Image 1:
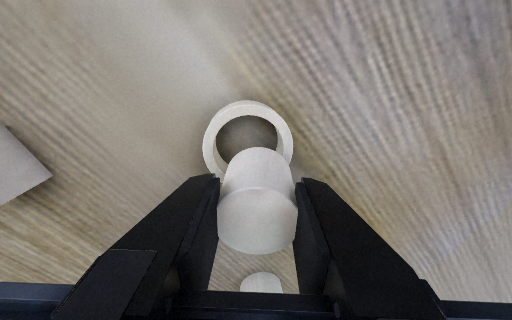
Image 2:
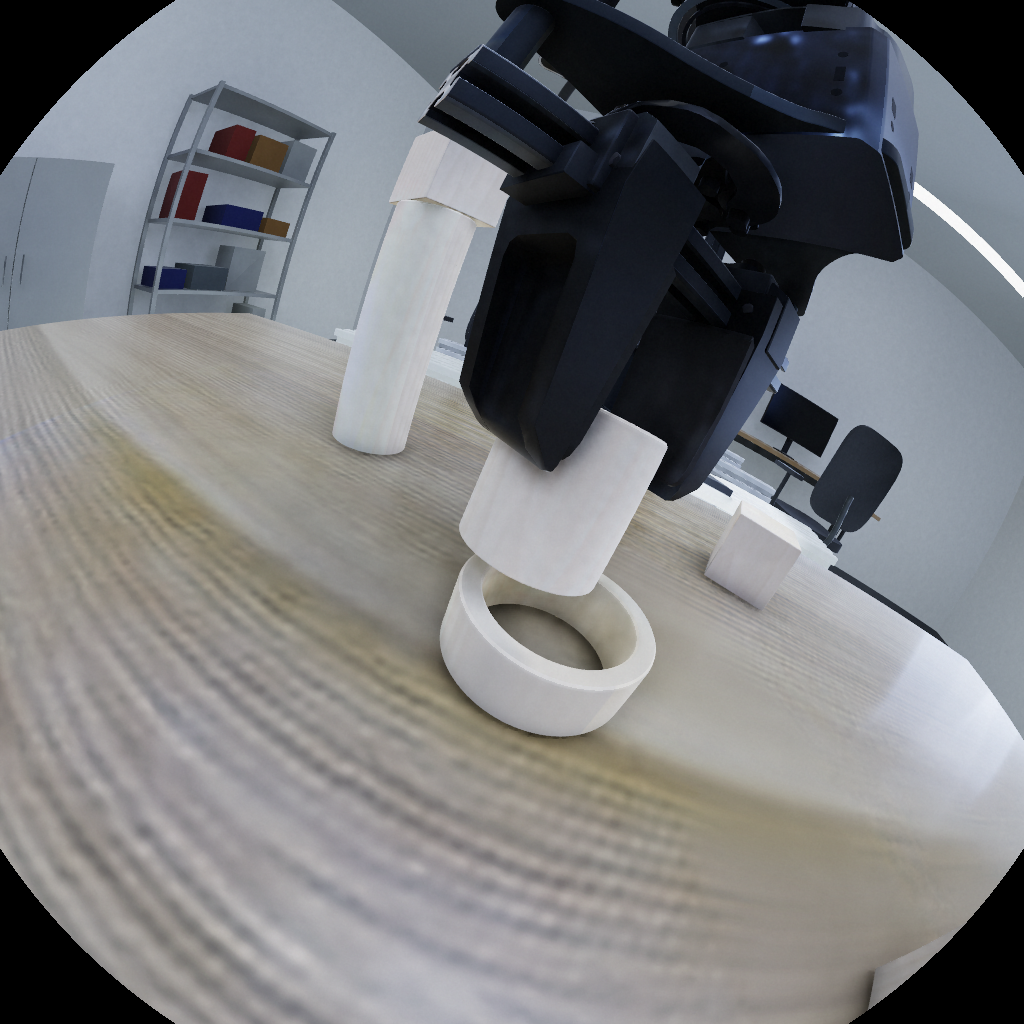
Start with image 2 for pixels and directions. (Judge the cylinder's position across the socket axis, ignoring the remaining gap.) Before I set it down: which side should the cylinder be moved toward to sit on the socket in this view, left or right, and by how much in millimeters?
Right, 10.7 millimeters
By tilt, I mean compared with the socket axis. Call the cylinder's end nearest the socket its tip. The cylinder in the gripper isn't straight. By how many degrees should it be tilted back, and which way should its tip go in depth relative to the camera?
8.3°, tip away from the camera
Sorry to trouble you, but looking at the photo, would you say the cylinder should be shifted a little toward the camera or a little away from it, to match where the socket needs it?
toward
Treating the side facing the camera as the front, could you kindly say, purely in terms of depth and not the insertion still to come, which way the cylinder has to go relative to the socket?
Toward the front
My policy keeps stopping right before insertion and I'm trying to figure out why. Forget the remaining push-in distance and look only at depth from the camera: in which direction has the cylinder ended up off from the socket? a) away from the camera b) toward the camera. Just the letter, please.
a
